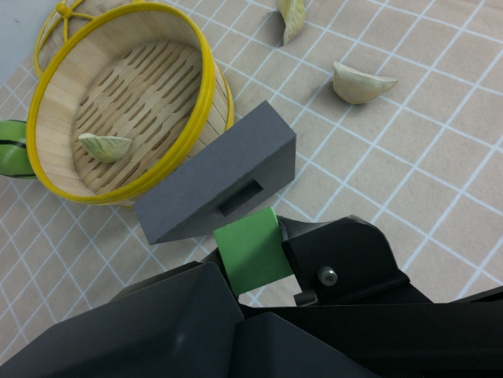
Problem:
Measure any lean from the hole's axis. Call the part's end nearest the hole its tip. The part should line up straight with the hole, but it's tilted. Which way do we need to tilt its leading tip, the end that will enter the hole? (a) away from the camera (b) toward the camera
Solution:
a

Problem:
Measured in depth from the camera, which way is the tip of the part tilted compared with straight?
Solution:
Toward the camera

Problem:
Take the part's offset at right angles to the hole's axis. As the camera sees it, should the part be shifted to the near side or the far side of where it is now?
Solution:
the far side

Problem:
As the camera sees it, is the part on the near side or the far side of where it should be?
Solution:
the near side

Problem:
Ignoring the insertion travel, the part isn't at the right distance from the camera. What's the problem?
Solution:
It's too close to the camera.

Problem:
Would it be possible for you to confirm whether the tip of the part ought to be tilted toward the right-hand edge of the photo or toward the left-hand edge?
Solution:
It ought to be tilted toward the left-hand edge.

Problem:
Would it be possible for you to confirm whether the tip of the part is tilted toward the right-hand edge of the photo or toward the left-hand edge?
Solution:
It is tilted toward the right-hand edge.

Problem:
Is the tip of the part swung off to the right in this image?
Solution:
Yes.
